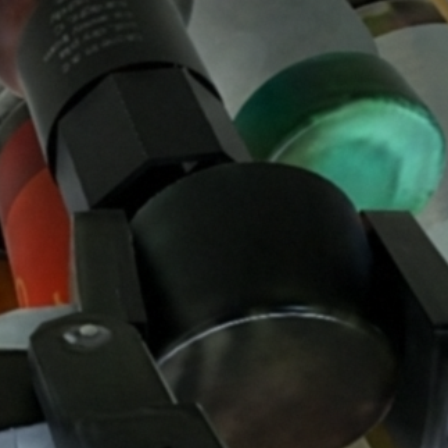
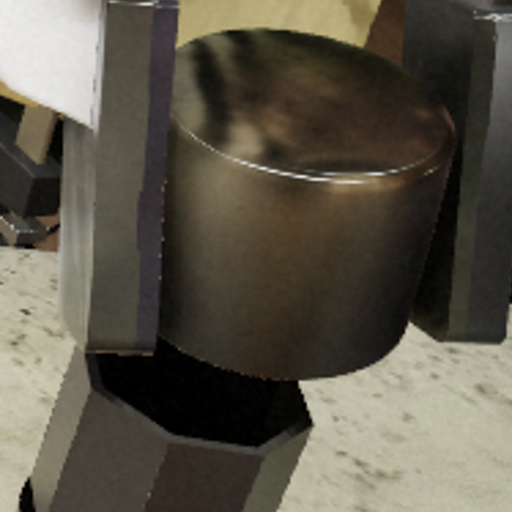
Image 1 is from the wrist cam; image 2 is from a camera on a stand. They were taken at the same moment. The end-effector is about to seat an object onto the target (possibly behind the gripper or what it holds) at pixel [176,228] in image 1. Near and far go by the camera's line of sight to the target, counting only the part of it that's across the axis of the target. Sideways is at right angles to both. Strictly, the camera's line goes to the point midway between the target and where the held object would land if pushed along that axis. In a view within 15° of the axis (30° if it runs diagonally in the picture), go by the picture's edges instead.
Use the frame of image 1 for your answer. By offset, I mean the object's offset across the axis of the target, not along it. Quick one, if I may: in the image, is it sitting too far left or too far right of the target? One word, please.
right
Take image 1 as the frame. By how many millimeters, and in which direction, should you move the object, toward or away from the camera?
1.2 mm away from the camera
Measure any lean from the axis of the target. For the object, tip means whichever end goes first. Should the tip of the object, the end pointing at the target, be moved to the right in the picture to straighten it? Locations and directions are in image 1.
No
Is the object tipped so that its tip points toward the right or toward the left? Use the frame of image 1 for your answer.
Its tip points toward the right.
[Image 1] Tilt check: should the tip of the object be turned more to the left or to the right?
left
